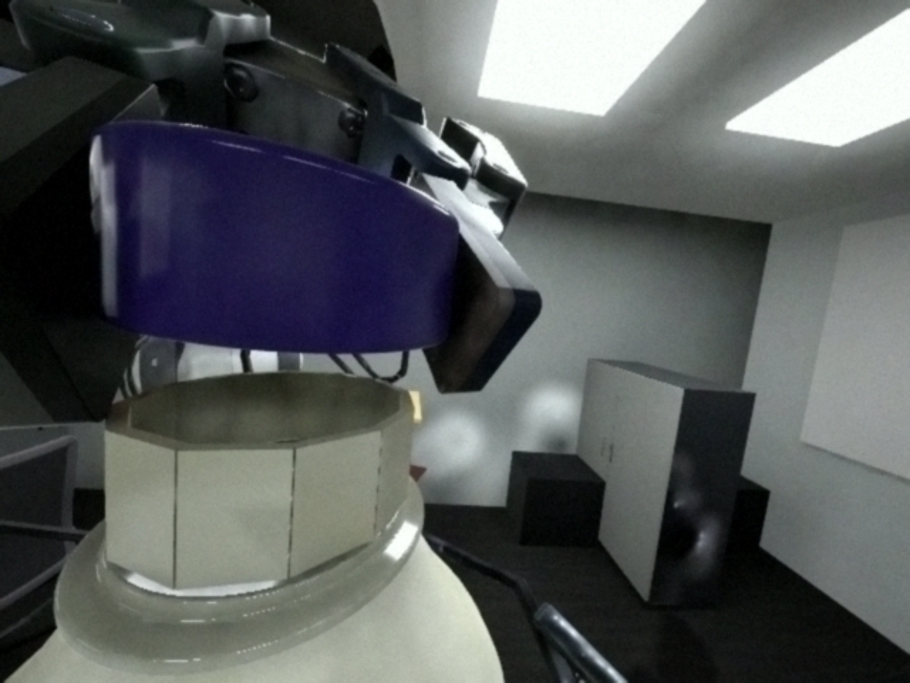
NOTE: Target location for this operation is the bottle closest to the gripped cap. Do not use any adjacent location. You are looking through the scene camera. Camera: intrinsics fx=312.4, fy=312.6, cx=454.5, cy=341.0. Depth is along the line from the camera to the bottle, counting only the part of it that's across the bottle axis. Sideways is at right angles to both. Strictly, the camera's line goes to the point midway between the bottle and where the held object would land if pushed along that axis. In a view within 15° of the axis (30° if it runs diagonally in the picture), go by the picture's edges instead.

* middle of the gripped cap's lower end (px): [309, 319]
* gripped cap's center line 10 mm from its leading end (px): [313, 248]
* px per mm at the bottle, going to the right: 8.0
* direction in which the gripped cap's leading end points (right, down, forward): [-0.14, 0.97, 0.19]
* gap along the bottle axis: 10.8 mm
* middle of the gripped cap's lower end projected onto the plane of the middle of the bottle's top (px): [305, 392]
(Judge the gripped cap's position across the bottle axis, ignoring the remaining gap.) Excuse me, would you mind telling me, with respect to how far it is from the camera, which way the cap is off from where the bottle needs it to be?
Too far from the camera
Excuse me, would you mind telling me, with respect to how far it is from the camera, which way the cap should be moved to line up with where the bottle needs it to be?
Nearer the camera
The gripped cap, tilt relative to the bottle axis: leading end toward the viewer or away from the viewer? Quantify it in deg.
6° away
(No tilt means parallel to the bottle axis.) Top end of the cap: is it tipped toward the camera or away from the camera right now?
toward
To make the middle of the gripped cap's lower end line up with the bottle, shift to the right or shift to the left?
left
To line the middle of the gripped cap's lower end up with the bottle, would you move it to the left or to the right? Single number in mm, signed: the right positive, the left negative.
-1.9
